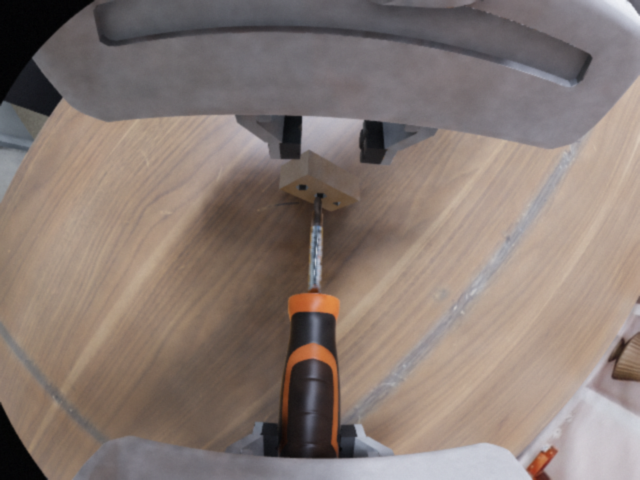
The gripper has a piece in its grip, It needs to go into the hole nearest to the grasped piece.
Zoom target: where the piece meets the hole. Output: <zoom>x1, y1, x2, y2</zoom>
<zoom>280, 150, 380, 250</zoom>
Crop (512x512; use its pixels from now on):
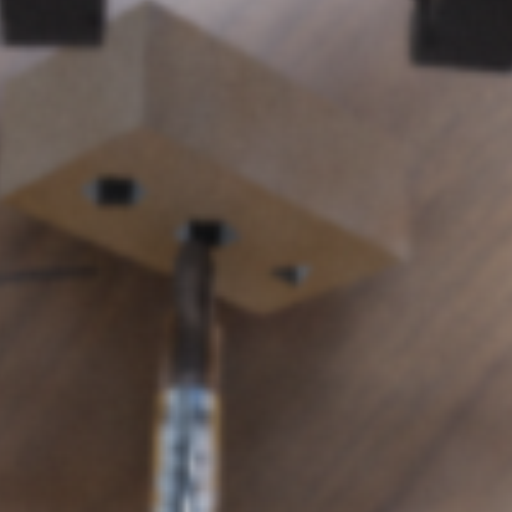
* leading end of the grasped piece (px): [195, 240]
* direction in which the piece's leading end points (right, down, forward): [0.03, -0.92, 0.39]
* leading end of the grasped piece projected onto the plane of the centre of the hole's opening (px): [195, 229]
